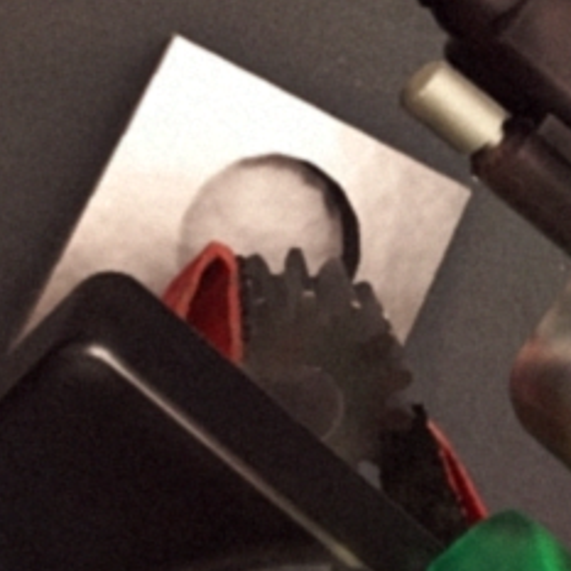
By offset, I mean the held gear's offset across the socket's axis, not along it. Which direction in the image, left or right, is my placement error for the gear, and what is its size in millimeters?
Left, 4.5 mm
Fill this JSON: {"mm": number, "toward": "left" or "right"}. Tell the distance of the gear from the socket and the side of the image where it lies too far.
{"mm": 4.5, "toward": "left"}
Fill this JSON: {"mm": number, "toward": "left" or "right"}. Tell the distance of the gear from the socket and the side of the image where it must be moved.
{"mm": 4.5, "toward": "right"}
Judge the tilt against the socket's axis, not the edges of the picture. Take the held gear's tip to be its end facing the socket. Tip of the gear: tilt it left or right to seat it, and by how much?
Left by 9°
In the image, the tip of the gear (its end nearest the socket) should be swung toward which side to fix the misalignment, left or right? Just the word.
left
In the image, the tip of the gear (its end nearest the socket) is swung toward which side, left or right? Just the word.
right
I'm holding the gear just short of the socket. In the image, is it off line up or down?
down
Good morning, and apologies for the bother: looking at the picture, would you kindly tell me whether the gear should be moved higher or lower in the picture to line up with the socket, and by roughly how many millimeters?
Higher, by 15.5 mm
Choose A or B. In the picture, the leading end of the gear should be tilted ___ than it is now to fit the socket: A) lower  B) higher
A
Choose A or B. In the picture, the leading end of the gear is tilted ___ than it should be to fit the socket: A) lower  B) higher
B
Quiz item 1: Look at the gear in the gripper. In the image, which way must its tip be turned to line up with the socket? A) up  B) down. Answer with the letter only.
B
